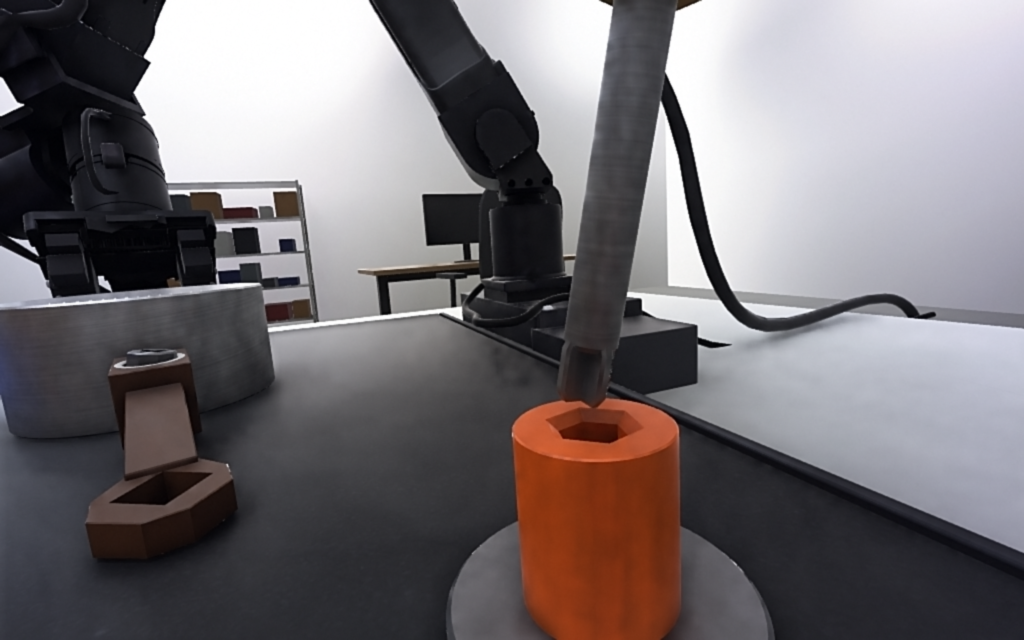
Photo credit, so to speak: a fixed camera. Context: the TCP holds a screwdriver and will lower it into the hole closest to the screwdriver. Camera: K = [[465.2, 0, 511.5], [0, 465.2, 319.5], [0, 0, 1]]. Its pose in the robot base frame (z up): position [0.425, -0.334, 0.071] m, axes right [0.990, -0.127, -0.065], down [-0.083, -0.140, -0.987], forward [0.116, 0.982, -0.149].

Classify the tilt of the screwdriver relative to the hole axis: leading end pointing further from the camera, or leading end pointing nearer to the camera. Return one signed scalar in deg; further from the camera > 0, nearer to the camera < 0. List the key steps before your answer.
If it were straight, the screwdriver would be seen about 71° from end-on
It's seen about 70° from end-on
Its back end leans 71 - 70 = 1° nearer to the camera, so its leading end points further from the camera
Answer: 1
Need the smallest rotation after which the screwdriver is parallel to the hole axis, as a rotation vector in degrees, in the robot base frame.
[-4, -10, 0]
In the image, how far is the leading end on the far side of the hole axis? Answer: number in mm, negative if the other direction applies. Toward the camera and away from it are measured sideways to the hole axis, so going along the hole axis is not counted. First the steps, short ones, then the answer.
Leading end at (581, 399), hole at (592, 423)
Gap along the axis ≈ 4.8 mm
Pushed straight in, it lands at (582, 426)
Its miss has a component of 2.7 px nearer to the camera
Scale that way ≈ 2.2 px/mm
Offset = 2.7 / 2.2 = 1.2 mm
Answer: -1.2
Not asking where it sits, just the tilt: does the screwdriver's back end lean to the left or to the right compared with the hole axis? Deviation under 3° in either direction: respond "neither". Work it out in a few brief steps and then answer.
Leading end at (581, 399)
50 mm back along its center line: (632, 82)
If it were straight, that would be at (567, 85)
The difference has a component of 64.6 px to the right
At about 6.79 px/mm, that's 64.6 / 6.79 = 9.5 mm
Its back end leans asin(9.5 / 50) = 11° that way, so its leading end points to the left
Answer: right
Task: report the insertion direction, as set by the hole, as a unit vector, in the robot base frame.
[0.00, 0.00, -1.00]
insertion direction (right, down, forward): [0.06, 0.99, 0.15]
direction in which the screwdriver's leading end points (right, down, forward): [-0.12, 0.97, 0.20]
